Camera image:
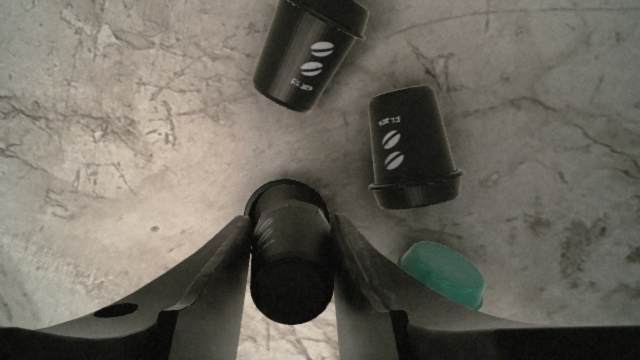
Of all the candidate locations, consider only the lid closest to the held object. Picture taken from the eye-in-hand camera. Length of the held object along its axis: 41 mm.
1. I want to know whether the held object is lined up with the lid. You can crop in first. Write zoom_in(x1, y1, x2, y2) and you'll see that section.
zoom_in(240, 150, 400, 310)
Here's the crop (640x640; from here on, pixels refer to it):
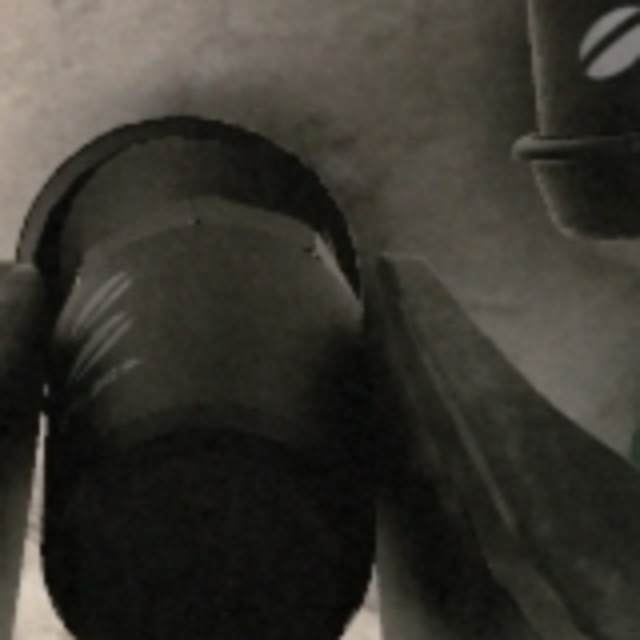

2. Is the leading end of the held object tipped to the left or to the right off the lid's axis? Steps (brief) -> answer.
Leading end at (212, 338)
30 mm back along its center line: (209, 495)
If it were straight, that would be at (176, 466)
The difference has a component of 41.2 px to the right
At about 12.31 px/mm, that's 41.2 / 12.31 = 3.3 mm
Its rear end leans asin(3.3 / 30) = 6° that way, so its leading end points to the left
Answer: Left

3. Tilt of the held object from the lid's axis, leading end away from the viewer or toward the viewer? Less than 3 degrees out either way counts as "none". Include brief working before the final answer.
If it were straight, the held object would be seen about 21° from end-on
It's seen about 25° from end-on
Its rear end leans 25 - 21 = 4° away from the viewer, so its leading end points toward the viewer
Answer: Toward
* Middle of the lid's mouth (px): (186, 287)
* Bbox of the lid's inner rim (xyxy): [32, 138, 339, 431]
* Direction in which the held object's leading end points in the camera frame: [-0.05, -0.30, 0.95]
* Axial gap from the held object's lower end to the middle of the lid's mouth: 10.3 mm
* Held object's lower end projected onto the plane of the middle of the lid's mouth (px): (222, 304)
